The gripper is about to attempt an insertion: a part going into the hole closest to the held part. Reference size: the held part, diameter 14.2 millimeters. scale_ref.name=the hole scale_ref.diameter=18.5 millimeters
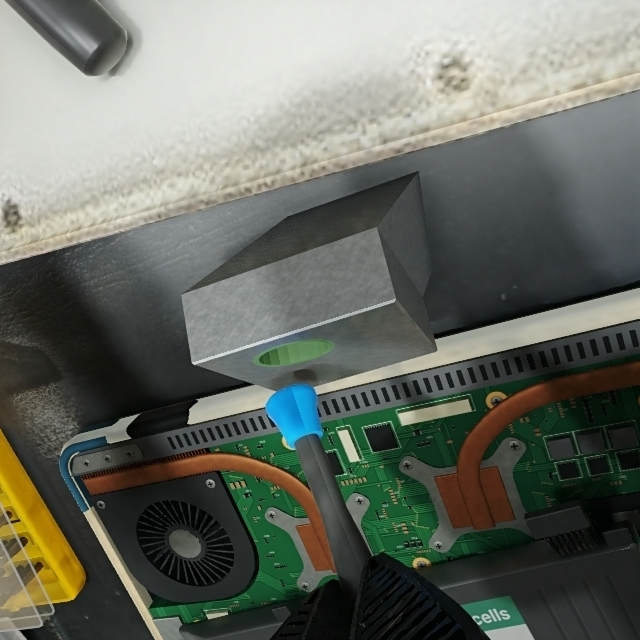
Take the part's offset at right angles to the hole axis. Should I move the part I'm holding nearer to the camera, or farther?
I should move it nearer.
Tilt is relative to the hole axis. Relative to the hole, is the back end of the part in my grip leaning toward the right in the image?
Yes
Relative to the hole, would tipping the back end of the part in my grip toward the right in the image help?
No
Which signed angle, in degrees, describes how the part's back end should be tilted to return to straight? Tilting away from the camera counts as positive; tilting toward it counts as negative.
+13°
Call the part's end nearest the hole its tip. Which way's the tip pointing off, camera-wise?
Away from the camera.
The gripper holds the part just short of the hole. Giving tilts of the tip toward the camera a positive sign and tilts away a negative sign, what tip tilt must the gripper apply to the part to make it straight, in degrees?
+13°
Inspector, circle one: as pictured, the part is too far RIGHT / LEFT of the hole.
Left
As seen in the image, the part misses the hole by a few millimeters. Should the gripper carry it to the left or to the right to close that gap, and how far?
To the right, 4 mm
